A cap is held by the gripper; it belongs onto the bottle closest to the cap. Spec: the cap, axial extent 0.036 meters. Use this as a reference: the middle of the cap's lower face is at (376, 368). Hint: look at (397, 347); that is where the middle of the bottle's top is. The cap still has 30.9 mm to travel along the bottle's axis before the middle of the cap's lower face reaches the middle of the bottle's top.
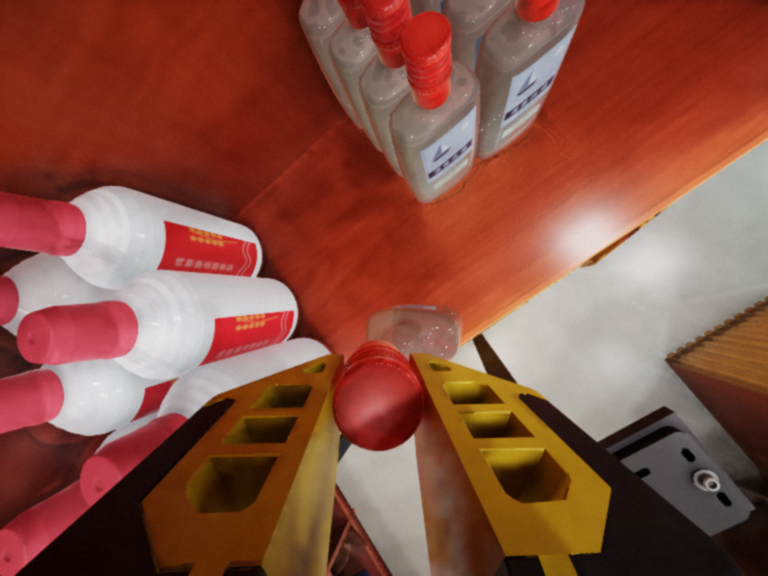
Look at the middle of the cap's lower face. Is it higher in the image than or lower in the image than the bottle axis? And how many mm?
Lower, 1.9 mm

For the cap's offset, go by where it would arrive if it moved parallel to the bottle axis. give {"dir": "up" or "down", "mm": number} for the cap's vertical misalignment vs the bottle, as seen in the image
{"dir": "down", "mm": 1.9}

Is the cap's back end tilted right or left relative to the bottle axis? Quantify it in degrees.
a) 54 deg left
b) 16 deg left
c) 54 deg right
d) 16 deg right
d

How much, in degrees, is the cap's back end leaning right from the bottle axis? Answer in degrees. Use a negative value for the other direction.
16
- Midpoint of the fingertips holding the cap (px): (376, 366)
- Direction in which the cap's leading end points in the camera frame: [-0.03, 0.03, 1.00]
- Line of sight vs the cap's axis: 14 deg
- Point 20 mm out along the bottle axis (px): (387, 356)
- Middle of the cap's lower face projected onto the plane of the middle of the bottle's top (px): (393, 351)
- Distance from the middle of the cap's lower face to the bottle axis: 2.5 mm
